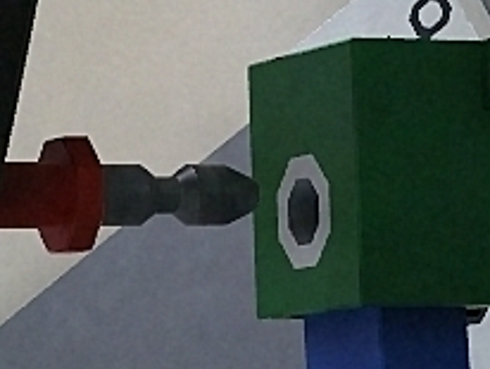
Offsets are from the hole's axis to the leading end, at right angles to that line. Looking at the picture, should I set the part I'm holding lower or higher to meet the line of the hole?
lower
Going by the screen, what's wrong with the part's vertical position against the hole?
It's high
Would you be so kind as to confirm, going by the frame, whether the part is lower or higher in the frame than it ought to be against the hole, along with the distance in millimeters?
Higher, 1.6 mm
